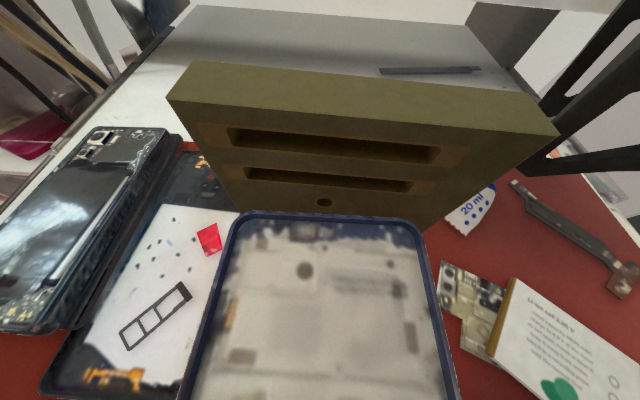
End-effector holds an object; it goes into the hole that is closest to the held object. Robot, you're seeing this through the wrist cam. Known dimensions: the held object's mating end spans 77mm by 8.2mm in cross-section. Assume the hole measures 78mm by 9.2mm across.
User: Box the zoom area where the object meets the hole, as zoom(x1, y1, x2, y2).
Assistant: zoom(70, 10, 460, 400)
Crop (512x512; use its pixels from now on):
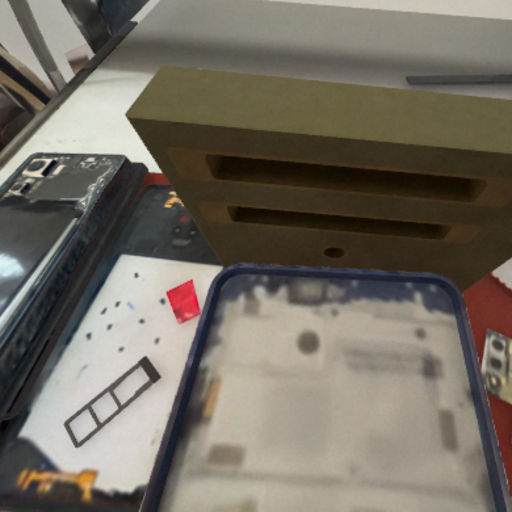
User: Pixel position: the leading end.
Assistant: (337, 271)
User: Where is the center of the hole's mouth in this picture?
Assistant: (339, 223)
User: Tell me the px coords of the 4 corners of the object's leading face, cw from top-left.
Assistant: (228, 259), (447, 271), (437, 282), (236, 271)
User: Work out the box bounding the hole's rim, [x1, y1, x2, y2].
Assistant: [225, 205, 454, 240]
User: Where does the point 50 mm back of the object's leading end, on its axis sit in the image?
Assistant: (329, 469)
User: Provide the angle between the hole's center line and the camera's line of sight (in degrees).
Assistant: 54°
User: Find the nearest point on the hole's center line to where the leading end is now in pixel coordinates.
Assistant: (336, 268)
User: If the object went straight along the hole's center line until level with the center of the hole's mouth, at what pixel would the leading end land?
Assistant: (339, 227)
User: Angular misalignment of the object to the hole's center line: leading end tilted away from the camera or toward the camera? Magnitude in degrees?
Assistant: Away, 1°
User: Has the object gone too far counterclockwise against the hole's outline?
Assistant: Yes
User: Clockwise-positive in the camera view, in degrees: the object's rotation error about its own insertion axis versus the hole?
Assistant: -3°
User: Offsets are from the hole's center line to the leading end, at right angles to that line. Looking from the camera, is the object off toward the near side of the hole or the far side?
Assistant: Far side
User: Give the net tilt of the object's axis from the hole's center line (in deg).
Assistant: 2°
